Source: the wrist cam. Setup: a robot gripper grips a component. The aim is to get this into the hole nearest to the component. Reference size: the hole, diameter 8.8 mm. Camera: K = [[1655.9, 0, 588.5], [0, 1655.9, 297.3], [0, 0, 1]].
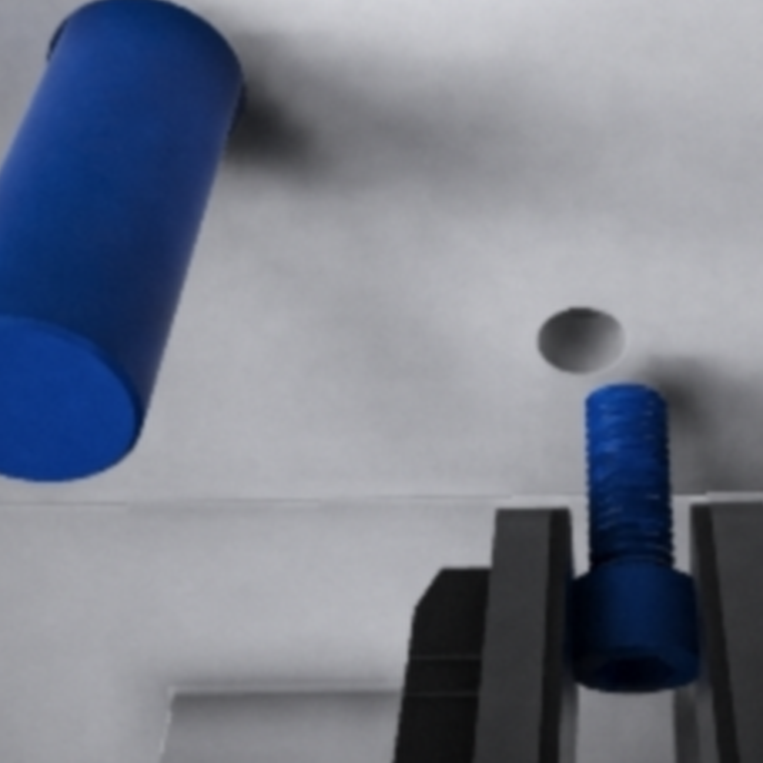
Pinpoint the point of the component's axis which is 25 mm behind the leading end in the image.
(634, 638)
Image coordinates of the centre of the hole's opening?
(582, 342)
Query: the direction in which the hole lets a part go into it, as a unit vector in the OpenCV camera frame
[0.00, -0.65, 0.76]
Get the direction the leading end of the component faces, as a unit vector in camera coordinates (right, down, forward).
[-0.02, -0.84, 0.55]
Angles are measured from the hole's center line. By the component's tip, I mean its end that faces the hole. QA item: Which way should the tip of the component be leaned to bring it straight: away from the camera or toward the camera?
The tip should be leaned 16° away from the camera.
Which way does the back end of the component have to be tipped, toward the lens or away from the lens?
Toward the lens
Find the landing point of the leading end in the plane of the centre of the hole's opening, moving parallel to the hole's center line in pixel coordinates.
(625, 372)
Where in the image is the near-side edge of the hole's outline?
(581, 309)
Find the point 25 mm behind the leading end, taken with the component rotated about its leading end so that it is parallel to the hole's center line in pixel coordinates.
(630, 598)
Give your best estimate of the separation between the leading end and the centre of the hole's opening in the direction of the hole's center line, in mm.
4 mm
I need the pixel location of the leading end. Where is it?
(626, 402)
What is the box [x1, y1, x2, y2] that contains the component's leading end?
[584, 381, 667, 422]
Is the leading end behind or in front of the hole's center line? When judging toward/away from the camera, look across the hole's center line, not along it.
Behind
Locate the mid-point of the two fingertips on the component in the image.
(634, 628)
